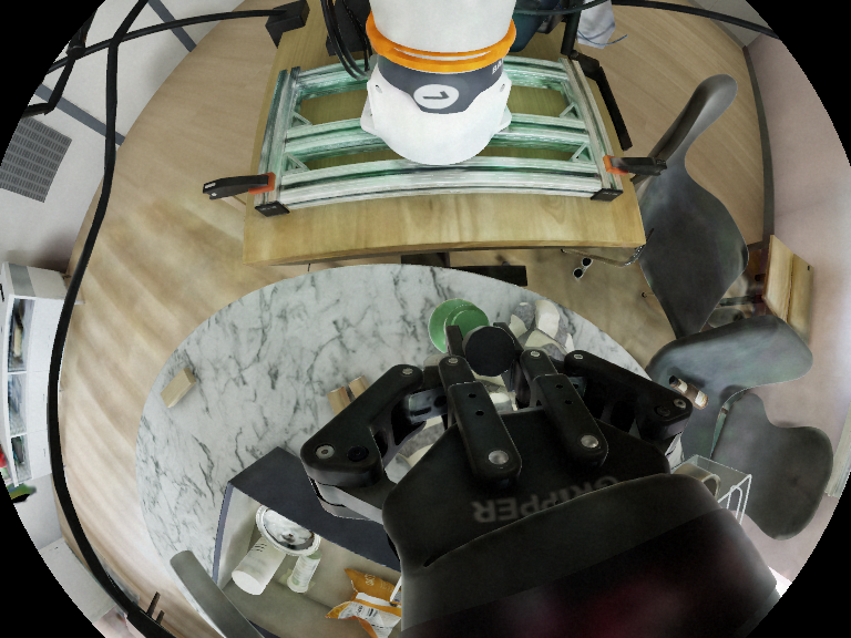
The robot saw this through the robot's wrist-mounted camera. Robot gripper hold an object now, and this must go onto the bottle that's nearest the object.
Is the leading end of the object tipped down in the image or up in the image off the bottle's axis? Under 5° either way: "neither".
neither
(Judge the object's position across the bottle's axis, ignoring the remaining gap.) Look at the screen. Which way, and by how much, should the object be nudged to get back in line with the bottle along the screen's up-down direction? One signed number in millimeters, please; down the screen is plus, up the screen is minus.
-10.4 mm
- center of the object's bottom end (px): (484, 349)
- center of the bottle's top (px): (471, 327)
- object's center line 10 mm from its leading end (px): (488, 351)
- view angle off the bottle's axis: 8°
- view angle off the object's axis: 12°
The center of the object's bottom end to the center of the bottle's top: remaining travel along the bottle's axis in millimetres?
Can't tell exactly from nearly end-on: roughly 23 to 42 mm. A side view would settle it.
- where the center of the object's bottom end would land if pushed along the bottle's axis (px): (475, 345)
